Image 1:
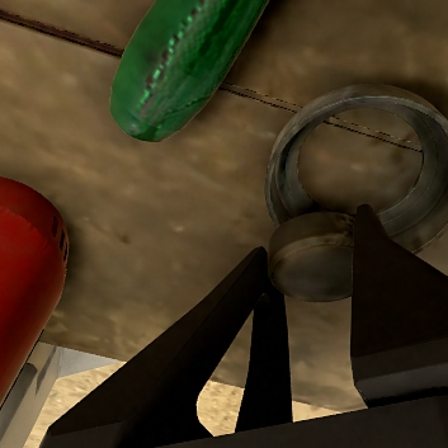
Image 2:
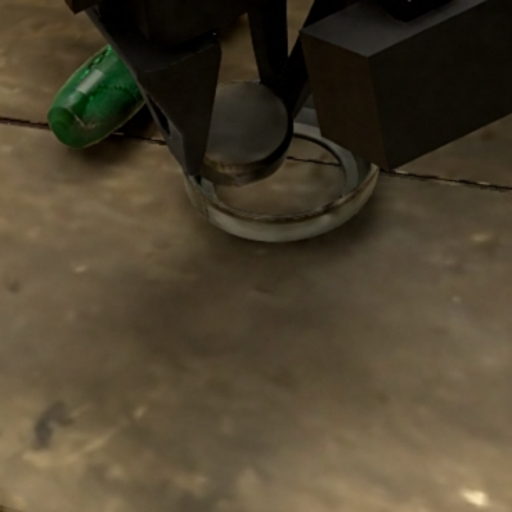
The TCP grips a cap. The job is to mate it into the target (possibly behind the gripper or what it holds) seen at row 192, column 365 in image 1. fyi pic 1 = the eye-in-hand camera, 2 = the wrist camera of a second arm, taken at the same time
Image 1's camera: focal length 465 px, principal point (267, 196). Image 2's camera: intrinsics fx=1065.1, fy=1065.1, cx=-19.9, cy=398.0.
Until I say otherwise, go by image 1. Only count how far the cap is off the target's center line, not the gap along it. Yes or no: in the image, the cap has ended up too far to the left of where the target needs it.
Yes
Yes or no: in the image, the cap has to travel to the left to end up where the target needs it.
No
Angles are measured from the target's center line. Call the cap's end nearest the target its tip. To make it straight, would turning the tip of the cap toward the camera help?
No
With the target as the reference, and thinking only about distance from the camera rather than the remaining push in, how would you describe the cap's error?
Further from the camera than the target
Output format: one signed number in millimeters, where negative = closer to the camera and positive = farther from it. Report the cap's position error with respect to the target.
8
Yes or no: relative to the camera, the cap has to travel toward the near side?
Yes
